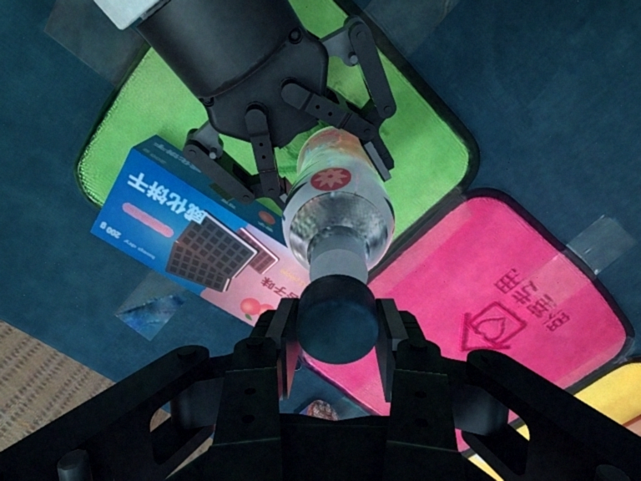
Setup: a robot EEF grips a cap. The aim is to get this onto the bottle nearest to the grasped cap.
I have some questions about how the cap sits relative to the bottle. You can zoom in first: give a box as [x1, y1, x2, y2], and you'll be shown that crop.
[290, 210, 420, 340]
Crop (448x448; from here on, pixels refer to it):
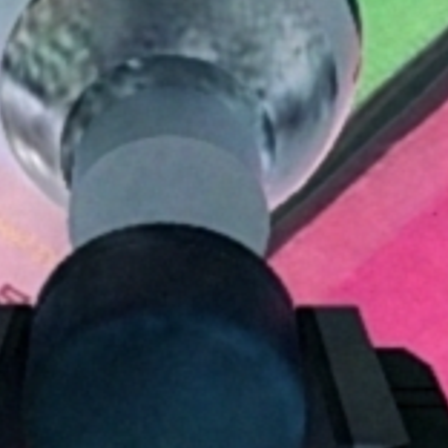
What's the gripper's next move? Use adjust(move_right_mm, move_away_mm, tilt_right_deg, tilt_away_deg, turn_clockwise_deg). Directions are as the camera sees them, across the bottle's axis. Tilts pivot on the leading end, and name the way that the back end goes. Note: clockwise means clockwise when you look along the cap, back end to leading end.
adjust(0.6, -1.6, 1, 0, 0)
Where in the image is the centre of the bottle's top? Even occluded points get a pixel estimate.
(168, 226)
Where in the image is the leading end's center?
(164, 334)
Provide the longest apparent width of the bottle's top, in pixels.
202
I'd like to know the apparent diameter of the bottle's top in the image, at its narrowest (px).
174
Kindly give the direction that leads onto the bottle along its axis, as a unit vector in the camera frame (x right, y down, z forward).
[0.04, -0.43, 0.90]
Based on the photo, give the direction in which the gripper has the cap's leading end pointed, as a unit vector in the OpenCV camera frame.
[0.05, -0.44, 0.90]
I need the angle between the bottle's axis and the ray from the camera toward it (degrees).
31
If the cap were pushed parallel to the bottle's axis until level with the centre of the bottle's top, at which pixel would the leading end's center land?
(163, 236)
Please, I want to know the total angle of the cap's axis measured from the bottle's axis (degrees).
1
